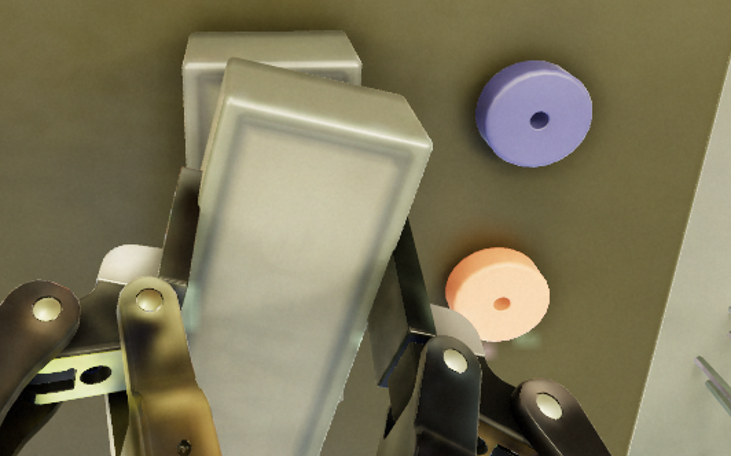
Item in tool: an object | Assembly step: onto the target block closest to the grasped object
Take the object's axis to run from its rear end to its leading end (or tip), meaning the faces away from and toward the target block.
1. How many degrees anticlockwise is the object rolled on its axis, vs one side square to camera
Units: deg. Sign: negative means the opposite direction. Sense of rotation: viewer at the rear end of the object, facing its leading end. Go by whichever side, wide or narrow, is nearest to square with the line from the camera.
-16

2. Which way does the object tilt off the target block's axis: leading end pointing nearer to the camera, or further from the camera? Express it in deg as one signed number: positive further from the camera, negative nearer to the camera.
1

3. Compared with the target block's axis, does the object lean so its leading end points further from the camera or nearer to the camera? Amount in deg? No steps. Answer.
further, 1°

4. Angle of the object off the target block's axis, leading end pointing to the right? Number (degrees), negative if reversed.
1

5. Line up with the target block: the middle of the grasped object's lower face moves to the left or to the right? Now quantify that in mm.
right, 3 mm

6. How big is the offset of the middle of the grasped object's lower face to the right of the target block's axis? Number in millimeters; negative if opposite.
-3

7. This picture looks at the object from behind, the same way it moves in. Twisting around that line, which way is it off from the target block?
Clockwise.

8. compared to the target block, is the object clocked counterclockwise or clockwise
clockwise

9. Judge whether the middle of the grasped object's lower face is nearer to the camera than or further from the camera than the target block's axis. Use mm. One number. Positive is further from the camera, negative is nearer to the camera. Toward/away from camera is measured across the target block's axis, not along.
1

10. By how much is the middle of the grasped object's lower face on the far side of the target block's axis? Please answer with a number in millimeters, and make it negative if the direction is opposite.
1
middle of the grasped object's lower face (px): [262, 261]
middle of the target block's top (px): [271, 252]
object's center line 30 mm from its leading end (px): [265, 334]
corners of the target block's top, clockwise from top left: [180, 62], [363, 60], [344, 405], [196, 408]
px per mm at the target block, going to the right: 3.2
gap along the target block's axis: 3 mm
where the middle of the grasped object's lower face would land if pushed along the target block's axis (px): [262, 254]
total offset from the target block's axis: 3 mm
